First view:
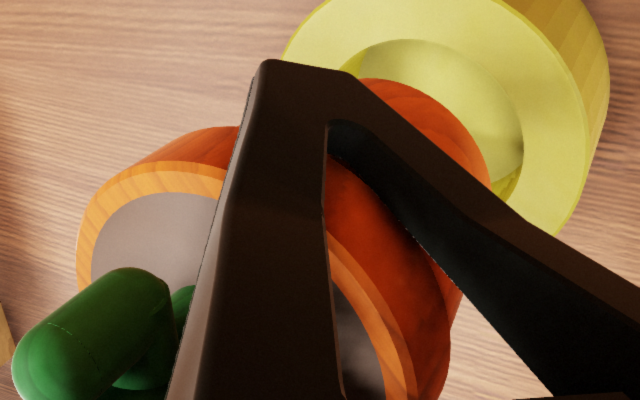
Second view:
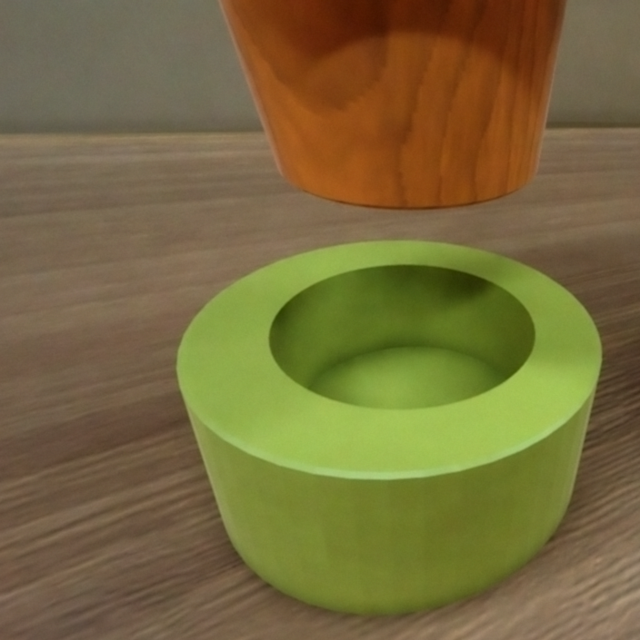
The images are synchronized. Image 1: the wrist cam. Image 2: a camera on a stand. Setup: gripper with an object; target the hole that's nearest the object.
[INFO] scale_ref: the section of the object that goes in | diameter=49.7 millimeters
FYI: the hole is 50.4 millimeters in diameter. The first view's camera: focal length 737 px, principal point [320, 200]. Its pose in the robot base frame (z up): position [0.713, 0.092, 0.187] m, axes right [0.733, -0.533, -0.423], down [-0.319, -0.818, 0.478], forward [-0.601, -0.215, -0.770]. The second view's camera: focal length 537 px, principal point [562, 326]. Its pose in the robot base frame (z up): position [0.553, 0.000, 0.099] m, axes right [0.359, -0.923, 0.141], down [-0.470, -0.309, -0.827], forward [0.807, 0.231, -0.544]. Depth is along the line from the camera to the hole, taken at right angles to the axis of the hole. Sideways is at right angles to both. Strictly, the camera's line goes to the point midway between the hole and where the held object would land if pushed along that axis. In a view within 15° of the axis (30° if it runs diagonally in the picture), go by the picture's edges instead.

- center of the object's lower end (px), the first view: [385, 182]
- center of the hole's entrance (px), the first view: [416, 142]
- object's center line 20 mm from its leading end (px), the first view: [339, 229]
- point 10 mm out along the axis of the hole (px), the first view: [401, 160]
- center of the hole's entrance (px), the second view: [410, 323]
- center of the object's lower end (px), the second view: [414, 165]
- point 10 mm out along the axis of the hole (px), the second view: [409, 279]
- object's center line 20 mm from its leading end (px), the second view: [405, 41]
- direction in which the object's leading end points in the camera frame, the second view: [-0.08, 0.83, 0.56]
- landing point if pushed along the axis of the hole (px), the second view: [416, 306]
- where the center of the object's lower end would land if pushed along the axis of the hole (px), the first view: [431, 123]
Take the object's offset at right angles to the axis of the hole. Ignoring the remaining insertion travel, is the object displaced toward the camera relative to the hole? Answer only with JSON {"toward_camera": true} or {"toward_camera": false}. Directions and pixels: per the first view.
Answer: {"toward_camera": true}
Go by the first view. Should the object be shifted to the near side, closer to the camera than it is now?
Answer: No
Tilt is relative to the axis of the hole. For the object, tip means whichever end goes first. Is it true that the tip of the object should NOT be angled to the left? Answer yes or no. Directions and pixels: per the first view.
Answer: no
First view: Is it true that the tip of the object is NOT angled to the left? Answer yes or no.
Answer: yes
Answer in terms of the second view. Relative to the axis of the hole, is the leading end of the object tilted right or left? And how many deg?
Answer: right, 4°
